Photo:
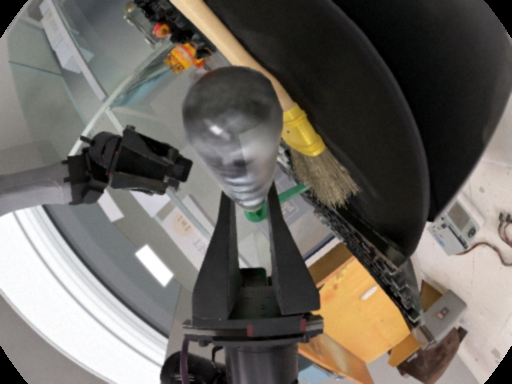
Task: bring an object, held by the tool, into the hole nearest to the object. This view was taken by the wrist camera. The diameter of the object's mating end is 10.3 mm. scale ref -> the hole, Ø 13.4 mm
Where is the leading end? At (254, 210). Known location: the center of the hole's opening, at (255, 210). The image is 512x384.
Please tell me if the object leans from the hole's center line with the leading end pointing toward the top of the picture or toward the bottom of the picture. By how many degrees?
9° down
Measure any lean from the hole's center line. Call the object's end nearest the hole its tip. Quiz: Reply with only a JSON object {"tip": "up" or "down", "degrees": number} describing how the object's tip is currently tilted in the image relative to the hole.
{"tip": "down", "degrees": 9}
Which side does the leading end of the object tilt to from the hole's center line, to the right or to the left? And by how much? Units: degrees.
11° left
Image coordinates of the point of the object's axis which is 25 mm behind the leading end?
(253, 205)
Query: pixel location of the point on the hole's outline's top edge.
(255, 203)
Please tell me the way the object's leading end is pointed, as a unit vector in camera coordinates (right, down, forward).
[0.03, 0.25, 0.97]
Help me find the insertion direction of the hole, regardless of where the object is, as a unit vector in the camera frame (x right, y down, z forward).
[0.22, 0.09, 0.97]
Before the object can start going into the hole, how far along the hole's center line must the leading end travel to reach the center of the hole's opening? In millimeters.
Hard to tell when looking along the axis: probably 0 to 19 mm. A side view would help.
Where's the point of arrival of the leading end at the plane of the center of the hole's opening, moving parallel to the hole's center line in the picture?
(255, 210)
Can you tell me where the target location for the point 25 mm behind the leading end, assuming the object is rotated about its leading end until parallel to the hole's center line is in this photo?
(247, 210)
